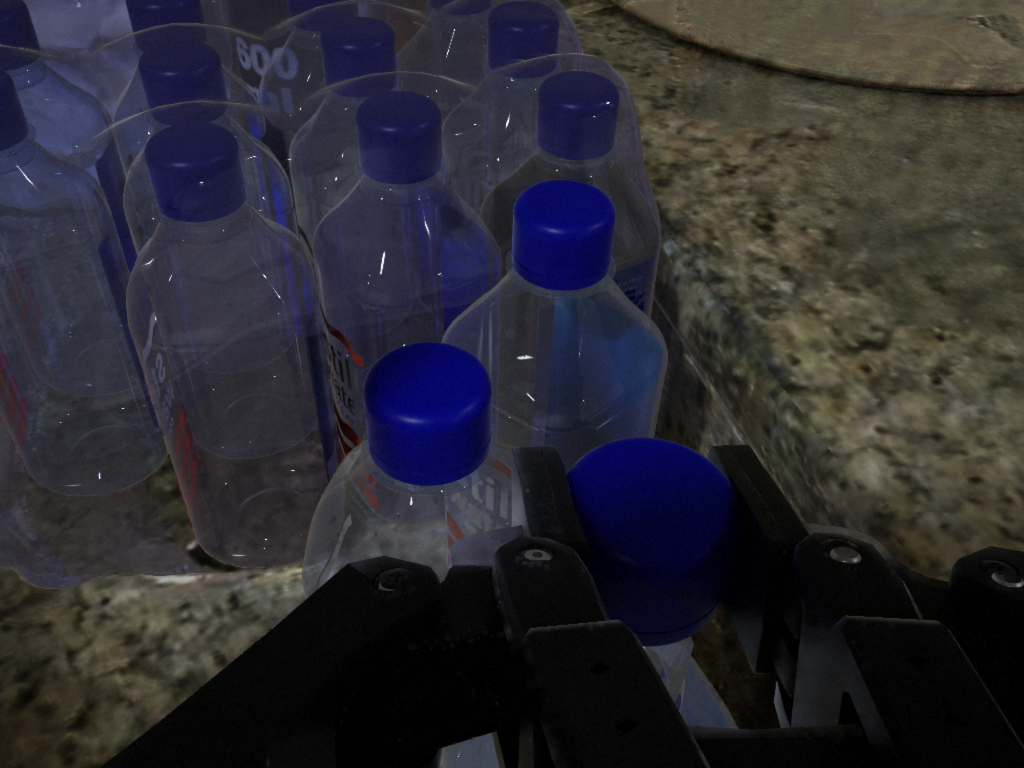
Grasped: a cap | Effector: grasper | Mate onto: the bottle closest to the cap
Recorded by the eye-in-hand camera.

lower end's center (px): (637,572)
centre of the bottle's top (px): (625,631)
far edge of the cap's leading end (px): (649,508)
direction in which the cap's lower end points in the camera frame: [-0.03, 0.73, 0.68]
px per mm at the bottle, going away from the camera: 4.8
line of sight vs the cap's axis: 37°
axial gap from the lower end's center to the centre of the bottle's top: 13 mm
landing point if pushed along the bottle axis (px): (628,616)
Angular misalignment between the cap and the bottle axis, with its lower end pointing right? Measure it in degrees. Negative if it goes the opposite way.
0
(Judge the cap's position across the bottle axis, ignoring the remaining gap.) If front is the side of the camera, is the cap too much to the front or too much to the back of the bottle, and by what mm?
Too much to the back, 3 mm.
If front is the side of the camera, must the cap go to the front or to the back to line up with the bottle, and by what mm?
To the front, 3 mm.
